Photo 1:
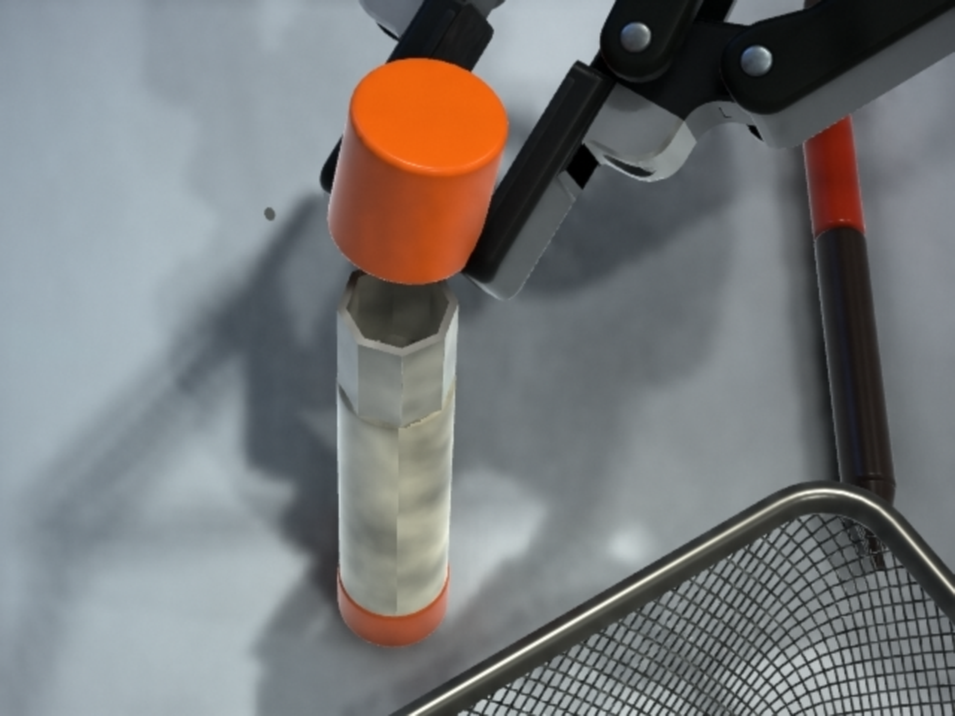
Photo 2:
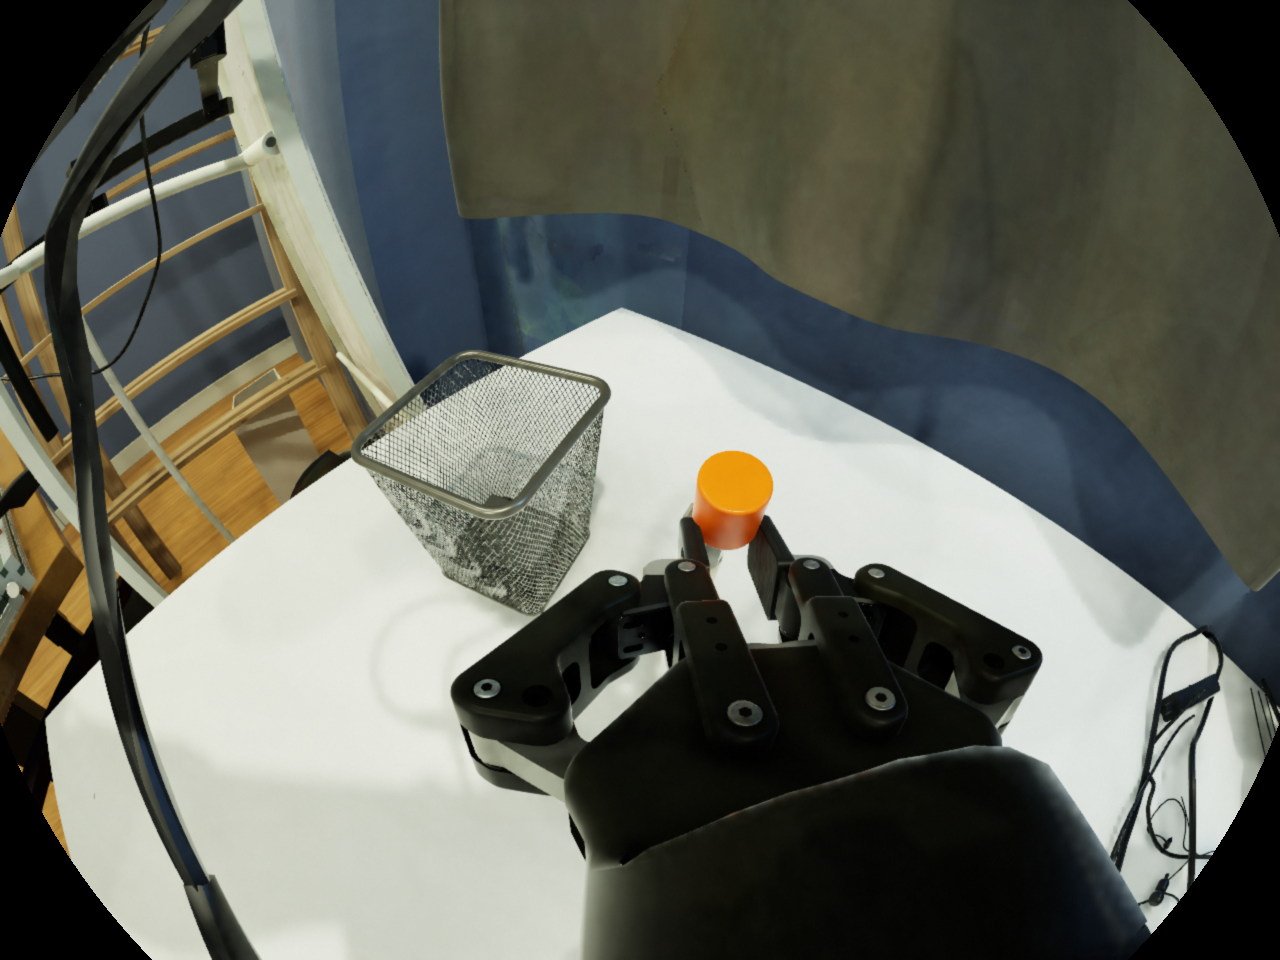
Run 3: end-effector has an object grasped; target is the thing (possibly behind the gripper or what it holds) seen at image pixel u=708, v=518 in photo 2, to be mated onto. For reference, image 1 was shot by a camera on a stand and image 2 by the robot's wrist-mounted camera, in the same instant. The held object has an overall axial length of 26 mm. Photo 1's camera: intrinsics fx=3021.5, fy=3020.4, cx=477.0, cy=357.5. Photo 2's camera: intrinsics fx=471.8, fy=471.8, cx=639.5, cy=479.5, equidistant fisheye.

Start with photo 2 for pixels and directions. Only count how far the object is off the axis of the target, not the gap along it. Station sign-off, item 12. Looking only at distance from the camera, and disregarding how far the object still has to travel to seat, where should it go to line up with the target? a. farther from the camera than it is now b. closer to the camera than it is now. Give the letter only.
a
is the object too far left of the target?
no
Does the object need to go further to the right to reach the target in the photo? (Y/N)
N
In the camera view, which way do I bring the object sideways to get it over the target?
To the left
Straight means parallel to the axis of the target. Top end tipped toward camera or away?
toward
